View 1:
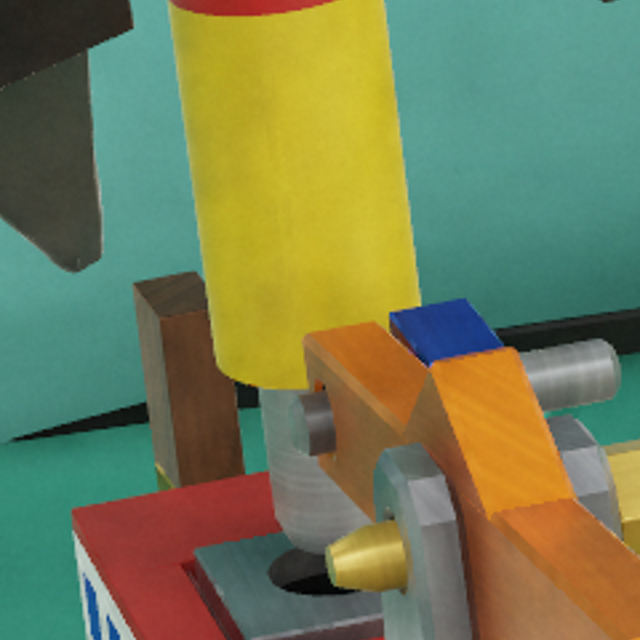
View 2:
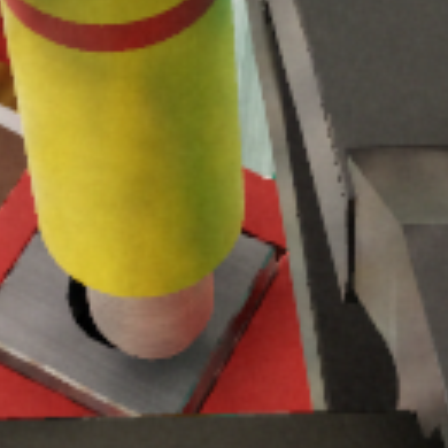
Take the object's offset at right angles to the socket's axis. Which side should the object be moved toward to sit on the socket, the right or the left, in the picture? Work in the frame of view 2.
left

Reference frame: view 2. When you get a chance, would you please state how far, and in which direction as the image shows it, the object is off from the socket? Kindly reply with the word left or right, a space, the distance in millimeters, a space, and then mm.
right 2 mm

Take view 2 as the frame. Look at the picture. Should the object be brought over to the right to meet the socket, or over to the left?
left

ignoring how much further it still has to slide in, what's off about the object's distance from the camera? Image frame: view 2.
it's too close

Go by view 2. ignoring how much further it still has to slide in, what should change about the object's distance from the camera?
make it farther

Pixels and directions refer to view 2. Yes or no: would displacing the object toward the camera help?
No
